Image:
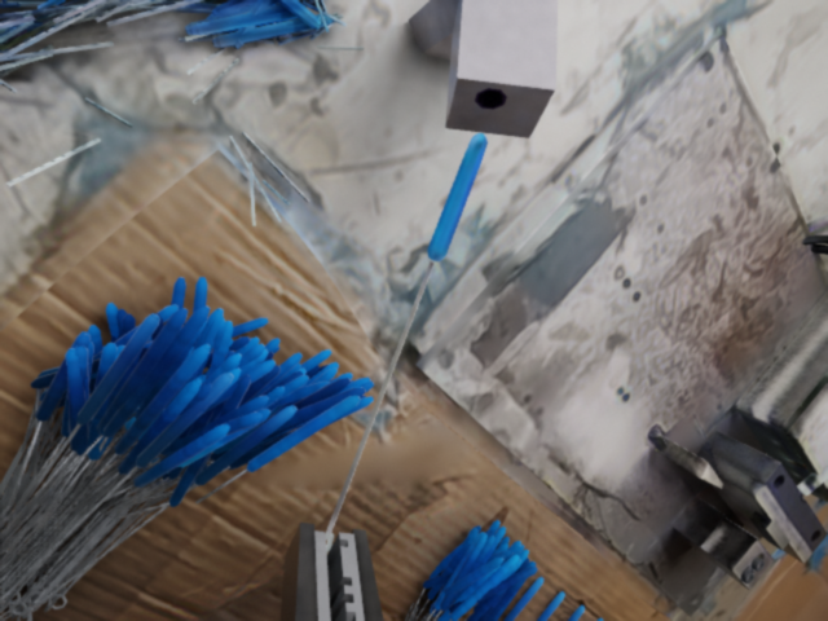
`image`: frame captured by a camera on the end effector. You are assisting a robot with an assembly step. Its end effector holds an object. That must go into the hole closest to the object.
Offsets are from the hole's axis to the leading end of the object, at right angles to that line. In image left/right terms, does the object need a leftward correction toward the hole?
No
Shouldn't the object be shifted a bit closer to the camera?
Yes
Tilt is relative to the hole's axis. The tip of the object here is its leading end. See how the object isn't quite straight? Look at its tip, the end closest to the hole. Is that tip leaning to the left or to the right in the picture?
Right
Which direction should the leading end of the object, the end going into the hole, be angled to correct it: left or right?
left
